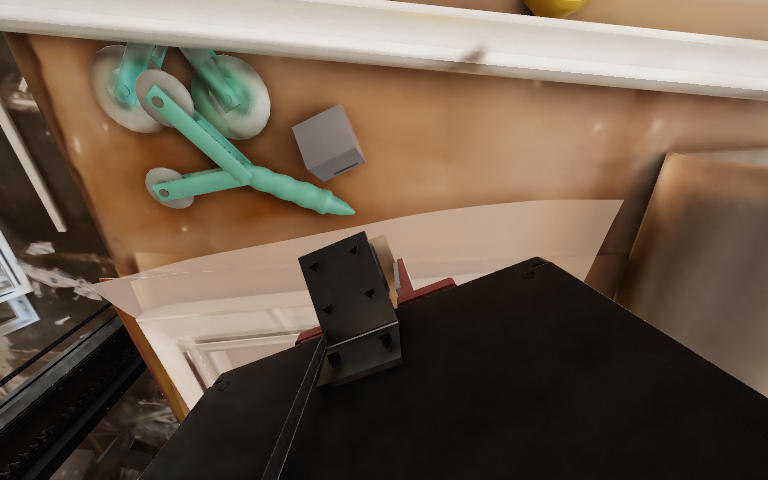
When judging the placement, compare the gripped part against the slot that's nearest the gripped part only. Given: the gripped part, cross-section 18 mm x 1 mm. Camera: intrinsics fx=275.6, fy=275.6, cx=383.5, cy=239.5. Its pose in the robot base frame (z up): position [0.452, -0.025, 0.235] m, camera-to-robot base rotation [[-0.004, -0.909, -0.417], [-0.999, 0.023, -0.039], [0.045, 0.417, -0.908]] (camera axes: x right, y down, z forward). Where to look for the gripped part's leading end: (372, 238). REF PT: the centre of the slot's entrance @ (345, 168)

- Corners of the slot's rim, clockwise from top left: (332, 173), (357, 162), (358, 164), (334, 175)
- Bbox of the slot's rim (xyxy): [332, 162, 358, 175]
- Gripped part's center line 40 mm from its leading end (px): (392, 290)
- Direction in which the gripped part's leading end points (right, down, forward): [-0.36, -0.92, 0.14]
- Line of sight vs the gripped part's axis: 81.1°
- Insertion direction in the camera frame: [-0.36, -0.92, 0.14]
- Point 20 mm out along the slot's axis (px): (354, 193)
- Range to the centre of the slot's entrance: 21.4 cm
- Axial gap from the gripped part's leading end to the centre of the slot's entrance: 55.8 mm
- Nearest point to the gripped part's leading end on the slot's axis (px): (371, 237)
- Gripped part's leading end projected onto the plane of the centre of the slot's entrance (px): (346, 170)
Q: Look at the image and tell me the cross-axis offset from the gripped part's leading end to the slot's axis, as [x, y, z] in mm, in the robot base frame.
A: [1.8, 0.5, 2.9]
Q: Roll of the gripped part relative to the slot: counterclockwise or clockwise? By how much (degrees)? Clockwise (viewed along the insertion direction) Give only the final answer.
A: Clockwise, 6.8°
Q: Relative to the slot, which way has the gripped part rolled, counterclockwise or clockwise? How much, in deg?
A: Clockwise, 6.8°
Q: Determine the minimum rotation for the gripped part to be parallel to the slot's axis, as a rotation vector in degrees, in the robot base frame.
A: [0, 0, 0]
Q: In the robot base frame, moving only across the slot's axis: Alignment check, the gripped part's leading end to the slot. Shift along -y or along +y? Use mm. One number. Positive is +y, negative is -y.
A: 0.5
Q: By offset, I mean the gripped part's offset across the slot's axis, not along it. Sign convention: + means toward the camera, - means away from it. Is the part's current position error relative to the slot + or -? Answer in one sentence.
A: The error is -.
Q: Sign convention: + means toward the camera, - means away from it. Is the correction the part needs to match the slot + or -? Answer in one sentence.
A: The correction is +.
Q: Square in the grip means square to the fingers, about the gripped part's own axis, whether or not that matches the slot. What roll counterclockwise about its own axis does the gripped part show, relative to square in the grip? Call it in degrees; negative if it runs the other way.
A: -5.5
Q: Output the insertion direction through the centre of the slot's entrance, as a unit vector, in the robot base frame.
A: [0.78, 0.33, -0.53]
